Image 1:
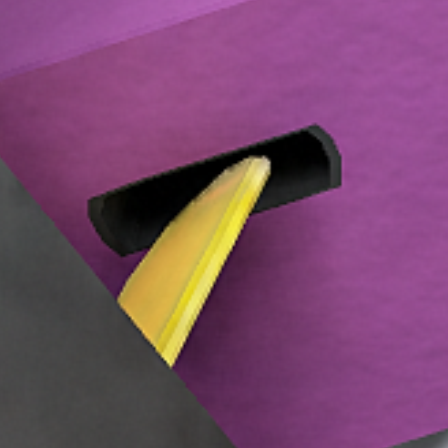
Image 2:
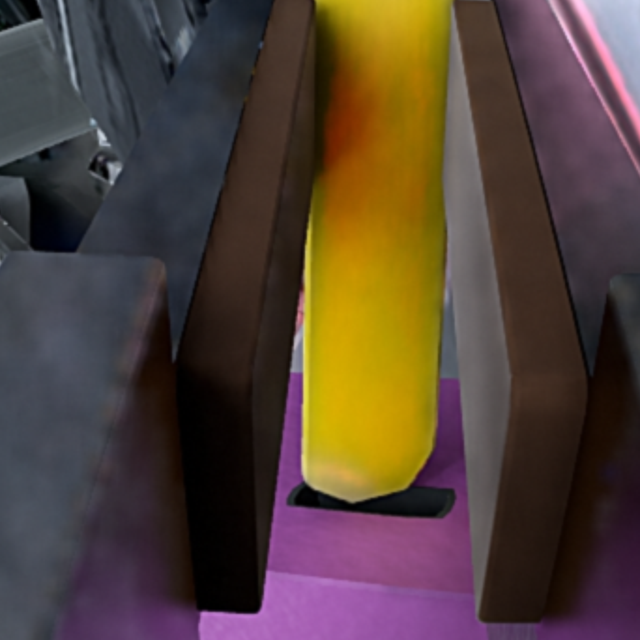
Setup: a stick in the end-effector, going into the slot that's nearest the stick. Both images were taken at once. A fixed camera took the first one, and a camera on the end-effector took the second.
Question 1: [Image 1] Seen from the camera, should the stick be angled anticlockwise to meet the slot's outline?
No

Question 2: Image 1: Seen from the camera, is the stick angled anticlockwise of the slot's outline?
Yes

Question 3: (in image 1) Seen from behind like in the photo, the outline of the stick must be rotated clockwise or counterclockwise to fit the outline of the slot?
clockwise

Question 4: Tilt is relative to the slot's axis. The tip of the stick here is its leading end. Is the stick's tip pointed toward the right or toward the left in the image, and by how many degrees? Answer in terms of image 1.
Toward the right, 10°

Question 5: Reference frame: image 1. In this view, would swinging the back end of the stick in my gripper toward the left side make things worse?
Yes

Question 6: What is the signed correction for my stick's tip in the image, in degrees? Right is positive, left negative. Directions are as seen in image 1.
-10°

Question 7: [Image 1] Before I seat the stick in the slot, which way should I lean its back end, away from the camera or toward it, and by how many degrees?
Toward the camera, by 7 degrees.

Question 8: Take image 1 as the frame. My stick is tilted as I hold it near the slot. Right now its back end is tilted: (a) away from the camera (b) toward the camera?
a

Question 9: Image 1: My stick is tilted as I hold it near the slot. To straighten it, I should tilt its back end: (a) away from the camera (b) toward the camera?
b
